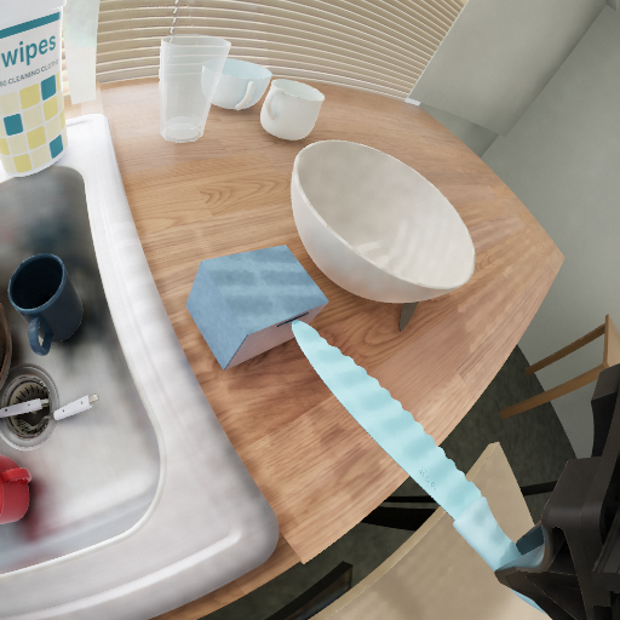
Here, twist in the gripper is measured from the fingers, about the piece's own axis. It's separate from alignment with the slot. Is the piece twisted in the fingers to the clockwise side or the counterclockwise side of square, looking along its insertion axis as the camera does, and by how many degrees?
the clockwise side, 23 degrees
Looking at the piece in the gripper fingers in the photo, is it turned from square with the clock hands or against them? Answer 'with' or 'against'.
with
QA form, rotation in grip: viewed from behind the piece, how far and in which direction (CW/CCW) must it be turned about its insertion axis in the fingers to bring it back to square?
23° CCW
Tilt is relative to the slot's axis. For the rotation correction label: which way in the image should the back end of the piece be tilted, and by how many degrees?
Left, 4°
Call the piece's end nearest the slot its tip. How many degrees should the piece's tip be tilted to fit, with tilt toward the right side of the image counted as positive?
4°
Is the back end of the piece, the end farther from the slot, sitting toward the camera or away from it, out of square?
Toward the camera
